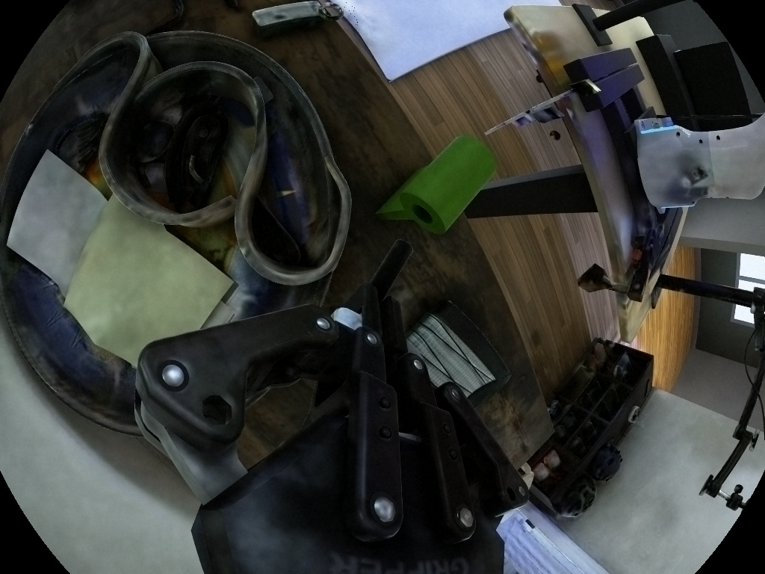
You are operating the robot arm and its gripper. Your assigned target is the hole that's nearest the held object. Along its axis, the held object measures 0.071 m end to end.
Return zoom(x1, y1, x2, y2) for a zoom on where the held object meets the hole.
zoom(360, 190, 490, 320)
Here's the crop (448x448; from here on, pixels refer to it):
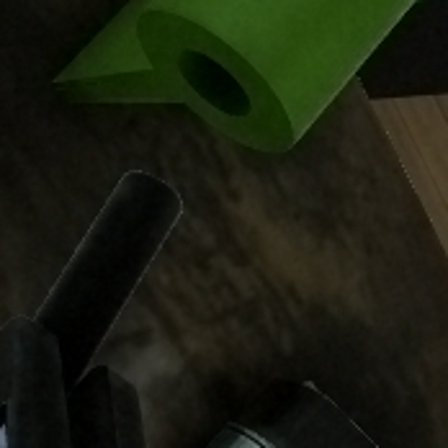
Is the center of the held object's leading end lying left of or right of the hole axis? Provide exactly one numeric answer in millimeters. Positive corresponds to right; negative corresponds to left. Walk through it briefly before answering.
Leading end at (158, 184), hole at (213, 83)
Gap along the axis ≈ 19.5 mm
Pushed straight in, it lands at (239, 92)
Its miss has a component of 25.4 px right
Scale that way ≈ 6.55 px/mm
Offset = 25.4 / 6.55 = 3.9 mm
Answer: 3.9
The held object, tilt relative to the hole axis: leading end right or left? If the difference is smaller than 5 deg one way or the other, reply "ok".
left
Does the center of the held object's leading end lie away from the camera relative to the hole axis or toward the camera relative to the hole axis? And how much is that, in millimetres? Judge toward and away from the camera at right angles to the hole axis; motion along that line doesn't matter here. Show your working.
Leading end at (158, 184), hole at (213, 83)
Gap along the axis ≈ 19.5 mm
Pushed straight in, it lands at (239, 92)
Its miss has a component of 11.3 px toward the camera
Scale that way ≈ 2.43 px/mm
Offset = 11.3 / 2.43 = 4.7 mm
Answer: toward, 4.7 mm
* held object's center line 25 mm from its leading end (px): (67, 329)
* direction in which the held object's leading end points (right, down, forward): [0.53, -0.85, 0.07]
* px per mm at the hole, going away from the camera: 2.4
